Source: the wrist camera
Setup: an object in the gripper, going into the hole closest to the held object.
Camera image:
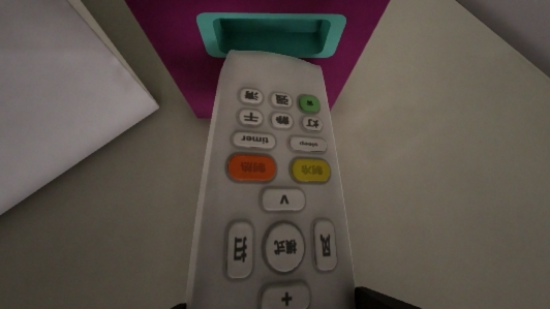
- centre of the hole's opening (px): (271, 38)
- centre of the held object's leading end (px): (270, 63)
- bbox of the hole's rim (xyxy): [210, 18, 332, 54]
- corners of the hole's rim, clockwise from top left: (210, 18), (332, 19), (321, 54), (220, 53)
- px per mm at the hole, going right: 2.6
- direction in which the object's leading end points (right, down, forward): [-0.02, -0.90, 0.43]
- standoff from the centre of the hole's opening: 3.7 mm
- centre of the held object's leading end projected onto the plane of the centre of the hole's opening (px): (270, 55)
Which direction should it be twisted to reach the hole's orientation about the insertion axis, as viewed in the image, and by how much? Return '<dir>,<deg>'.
counterclockwise,19
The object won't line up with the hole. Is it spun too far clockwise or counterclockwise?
It's spun 19° too far clockwise.
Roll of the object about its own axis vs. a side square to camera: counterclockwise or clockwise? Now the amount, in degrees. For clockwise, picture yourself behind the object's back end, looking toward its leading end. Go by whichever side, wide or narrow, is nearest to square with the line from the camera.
clockwise, 20°
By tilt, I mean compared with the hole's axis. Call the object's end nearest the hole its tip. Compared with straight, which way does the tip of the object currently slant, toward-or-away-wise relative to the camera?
Toward the camera
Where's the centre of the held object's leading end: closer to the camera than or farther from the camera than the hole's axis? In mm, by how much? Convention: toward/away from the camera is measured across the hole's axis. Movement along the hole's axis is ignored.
farther, 12.2 mm
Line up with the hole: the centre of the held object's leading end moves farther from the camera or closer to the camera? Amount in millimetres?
closer, 12.2 mm
